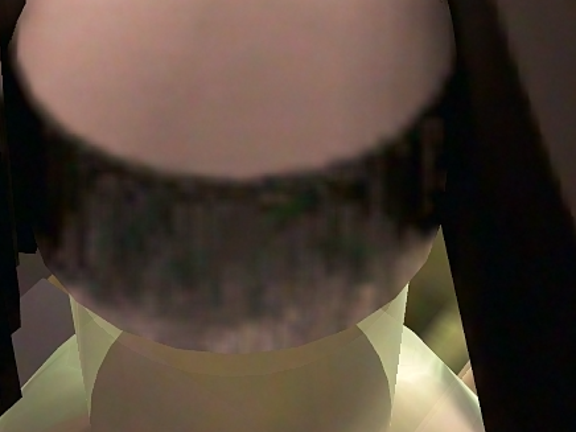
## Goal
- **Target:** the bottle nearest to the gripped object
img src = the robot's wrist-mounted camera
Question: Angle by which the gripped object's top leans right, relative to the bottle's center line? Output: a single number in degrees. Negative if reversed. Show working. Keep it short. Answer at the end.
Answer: Lower end at [236, 193]
10 mm back along its center line: [235, 71]
If it were straight, that would be at [234, 77]
The difference has a component of 1.4 px right
At about 17.93 px/mm, that's 1.4 / 17.93 = 0.1 mm
Its top leans asin(0.1 / 10) = 1° that way, so its lower end points left
Answer: 1
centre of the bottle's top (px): [238, 224]
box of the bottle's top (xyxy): [61, 99, 414, 375]
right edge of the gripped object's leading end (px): [440, 190]
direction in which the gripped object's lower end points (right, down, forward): [-0.02, 0.76, 0.65]
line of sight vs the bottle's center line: 39 deg
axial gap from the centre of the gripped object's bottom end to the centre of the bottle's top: 3.1 mm
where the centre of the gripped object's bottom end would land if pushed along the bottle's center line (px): [237, 226]
